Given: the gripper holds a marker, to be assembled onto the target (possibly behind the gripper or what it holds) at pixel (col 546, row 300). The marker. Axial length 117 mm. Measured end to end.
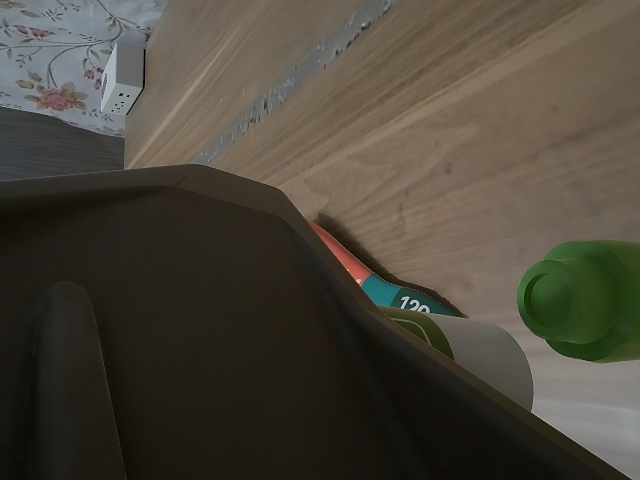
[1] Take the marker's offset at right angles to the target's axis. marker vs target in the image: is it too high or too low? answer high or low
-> low

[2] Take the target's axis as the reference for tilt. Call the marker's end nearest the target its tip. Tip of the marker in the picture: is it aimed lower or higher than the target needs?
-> lower

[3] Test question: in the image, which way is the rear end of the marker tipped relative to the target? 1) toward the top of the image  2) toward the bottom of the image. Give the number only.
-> 1

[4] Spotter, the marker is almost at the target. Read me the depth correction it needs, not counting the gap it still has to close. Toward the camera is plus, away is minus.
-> +9 mm

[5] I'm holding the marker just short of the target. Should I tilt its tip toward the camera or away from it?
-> Toward the camera.

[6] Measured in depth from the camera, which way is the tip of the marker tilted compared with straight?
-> Away from the camera
